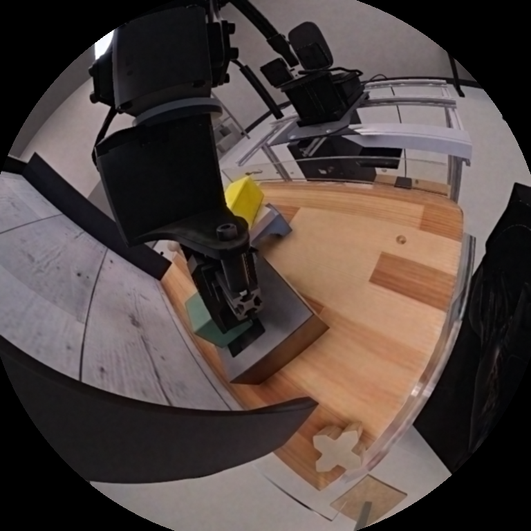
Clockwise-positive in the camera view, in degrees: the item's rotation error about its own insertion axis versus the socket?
-3.0°
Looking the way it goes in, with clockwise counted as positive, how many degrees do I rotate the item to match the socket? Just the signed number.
+3.0
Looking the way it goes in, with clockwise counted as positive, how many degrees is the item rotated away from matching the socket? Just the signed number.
-3.0
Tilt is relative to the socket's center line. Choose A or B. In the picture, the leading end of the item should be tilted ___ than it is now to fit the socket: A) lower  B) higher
B
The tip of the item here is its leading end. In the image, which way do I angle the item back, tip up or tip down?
Tip up
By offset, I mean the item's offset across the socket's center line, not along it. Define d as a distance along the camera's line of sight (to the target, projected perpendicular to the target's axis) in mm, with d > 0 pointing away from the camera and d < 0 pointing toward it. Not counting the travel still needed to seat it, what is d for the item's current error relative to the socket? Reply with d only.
9
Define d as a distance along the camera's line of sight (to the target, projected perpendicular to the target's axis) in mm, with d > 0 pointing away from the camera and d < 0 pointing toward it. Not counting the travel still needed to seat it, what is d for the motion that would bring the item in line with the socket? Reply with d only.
-9
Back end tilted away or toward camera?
toward
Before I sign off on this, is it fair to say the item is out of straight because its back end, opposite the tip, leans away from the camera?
No
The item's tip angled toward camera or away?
away
